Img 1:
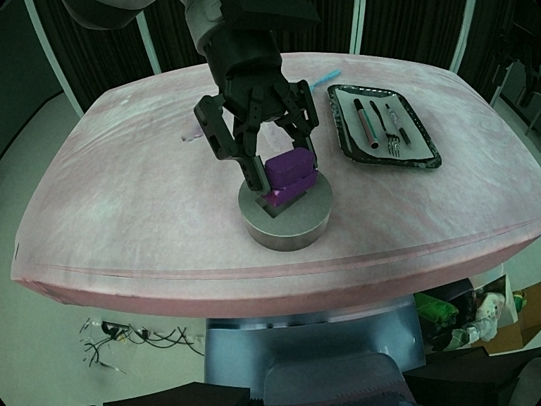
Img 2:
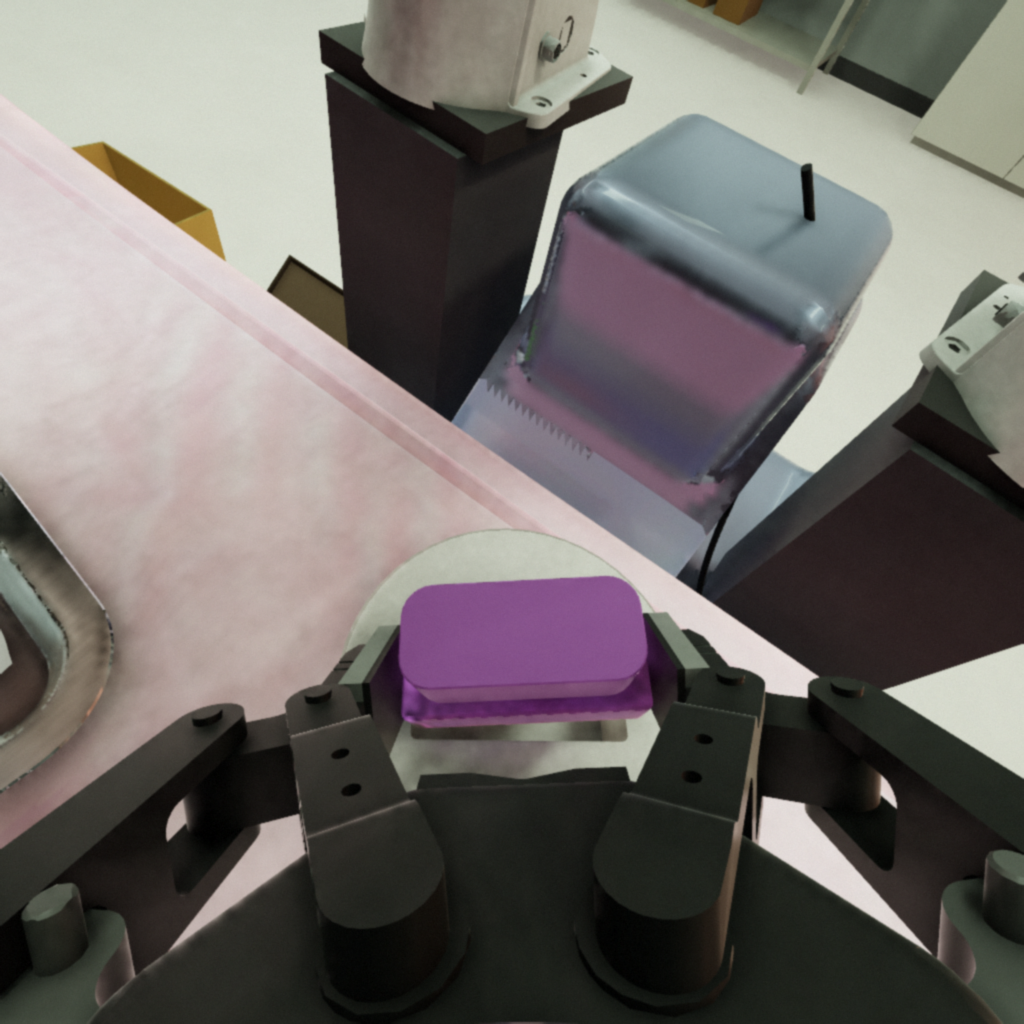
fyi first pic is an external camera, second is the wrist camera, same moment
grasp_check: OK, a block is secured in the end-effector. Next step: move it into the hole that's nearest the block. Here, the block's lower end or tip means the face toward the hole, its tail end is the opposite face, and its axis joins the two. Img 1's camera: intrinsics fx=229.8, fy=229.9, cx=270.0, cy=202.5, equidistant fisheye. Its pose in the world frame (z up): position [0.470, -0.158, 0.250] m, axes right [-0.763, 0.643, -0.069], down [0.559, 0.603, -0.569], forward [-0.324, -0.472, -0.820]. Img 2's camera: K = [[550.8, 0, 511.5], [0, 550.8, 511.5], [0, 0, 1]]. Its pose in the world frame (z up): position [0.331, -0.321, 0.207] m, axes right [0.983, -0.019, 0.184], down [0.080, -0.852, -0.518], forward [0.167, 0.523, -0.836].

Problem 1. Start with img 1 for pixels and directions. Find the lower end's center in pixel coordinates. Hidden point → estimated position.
[287, 187]

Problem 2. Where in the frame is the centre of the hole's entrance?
[285, 193]

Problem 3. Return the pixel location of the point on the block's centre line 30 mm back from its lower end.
[290, 165]

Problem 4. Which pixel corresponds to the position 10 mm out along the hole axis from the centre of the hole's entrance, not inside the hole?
[285, 188]

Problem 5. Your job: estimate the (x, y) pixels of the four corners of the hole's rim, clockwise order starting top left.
[254, 200], [295, 171], [315, 186], [273, 219]

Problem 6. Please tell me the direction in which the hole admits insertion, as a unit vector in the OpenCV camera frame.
[0.07, 0.57, 0.82]

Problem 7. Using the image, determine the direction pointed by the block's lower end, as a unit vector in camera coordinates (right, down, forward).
[-0.07, 0.72, 0.69]

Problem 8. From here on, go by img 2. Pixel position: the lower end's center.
[525, 665]

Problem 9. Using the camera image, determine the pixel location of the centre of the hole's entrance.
[521, 683]

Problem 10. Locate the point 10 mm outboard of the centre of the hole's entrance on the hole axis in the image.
[528, 674]

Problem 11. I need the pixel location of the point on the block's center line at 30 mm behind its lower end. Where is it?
[522, 639]

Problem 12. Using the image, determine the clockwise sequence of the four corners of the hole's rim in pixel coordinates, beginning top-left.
[418, 626], [615, 635], [628, 741], [409, 739]

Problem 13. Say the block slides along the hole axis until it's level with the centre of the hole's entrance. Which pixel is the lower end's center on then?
[517, 676]

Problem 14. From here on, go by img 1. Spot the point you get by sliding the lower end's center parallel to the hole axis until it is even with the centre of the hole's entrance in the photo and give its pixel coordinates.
[287, 194]

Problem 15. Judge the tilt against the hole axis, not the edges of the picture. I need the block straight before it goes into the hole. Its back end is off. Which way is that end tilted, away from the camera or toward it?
Away from the camera.

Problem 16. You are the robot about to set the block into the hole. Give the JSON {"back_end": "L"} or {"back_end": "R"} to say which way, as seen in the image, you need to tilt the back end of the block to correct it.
{"back_end": "L"}

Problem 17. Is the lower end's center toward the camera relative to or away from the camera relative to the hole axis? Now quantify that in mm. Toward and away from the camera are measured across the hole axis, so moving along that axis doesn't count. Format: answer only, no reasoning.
Toward, 1 mm

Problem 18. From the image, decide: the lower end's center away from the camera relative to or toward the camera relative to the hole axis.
Toward

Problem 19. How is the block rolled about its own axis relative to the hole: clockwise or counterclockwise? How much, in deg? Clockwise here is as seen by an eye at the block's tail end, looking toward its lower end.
Counterclockwise, 1°

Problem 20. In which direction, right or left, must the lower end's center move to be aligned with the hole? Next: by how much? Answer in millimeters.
Left, 2 mm

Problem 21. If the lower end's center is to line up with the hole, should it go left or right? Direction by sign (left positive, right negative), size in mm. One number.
2

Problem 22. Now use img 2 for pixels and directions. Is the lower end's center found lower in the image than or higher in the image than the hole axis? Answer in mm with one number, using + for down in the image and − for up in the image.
-2

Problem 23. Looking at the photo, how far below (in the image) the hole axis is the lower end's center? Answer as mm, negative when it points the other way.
-2
